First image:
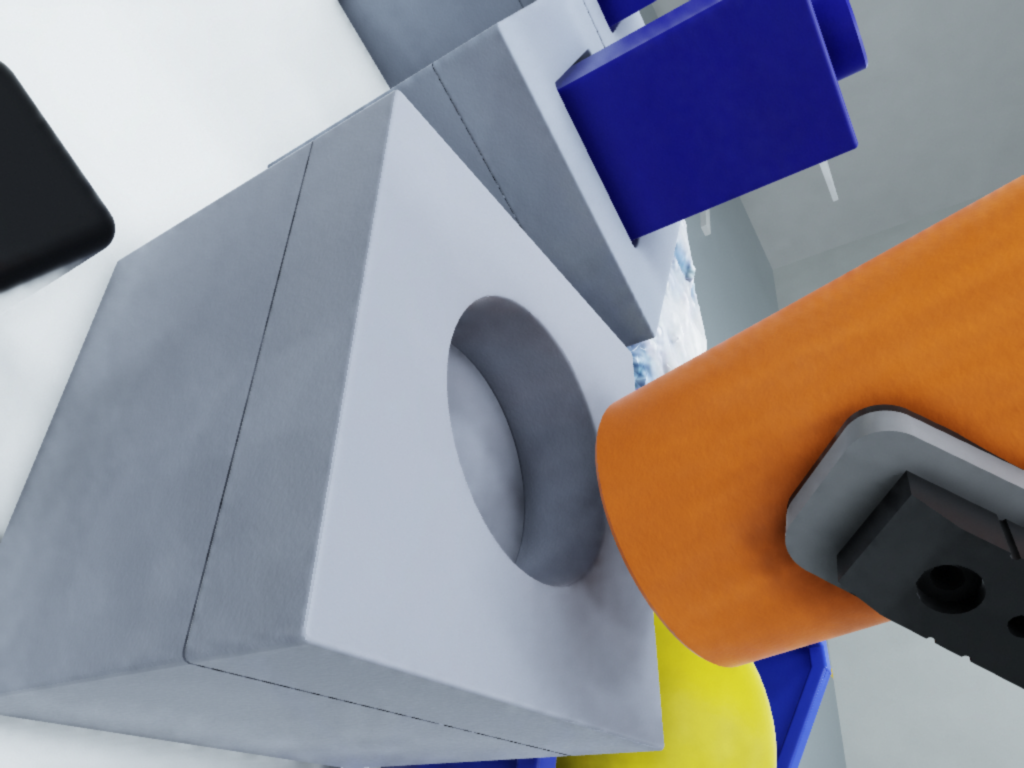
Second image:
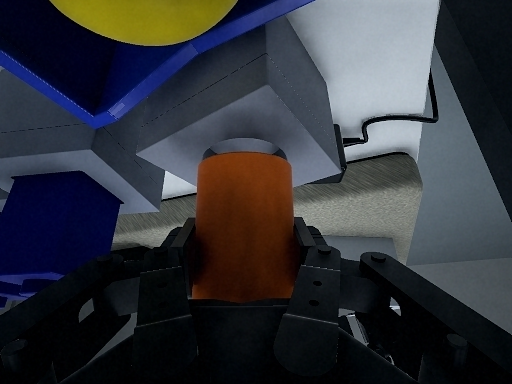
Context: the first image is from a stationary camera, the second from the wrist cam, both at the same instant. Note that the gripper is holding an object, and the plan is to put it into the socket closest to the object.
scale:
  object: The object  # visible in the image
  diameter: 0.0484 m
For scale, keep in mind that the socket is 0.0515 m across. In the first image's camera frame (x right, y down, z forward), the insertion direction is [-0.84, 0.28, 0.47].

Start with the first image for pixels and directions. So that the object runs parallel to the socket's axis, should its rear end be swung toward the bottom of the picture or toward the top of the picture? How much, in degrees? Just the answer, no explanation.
down, 11°
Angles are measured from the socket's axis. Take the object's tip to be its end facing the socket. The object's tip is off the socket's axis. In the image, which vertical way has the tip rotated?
Down
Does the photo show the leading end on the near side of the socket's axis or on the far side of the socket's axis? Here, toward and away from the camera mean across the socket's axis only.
far side
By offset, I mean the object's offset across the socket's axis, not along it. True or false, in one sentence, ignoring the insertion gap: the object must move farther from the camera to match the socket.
False, it must not move farther from the camera.
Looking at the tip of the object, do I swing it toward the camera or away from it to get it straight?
Toward
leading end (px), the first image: (680, 524)
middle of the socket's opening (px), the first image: (538, 435)
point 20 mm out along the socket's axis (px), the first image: (641, 404)
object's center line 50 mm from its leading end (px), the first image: (981, 396)
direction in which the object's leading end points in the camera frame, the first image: [-0.73, 0.46, 0.51]
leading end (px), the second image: (245, 169)
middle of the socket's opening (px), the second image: (244, 164)
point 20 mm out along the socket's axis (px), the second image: (244, 193)
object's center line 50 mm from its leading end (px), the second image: (245, 268)
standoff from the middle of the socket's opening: 17.6 mm
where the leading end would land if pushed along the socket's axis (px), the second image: (245, 141)
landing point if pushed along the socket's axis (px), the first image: (590, 543)
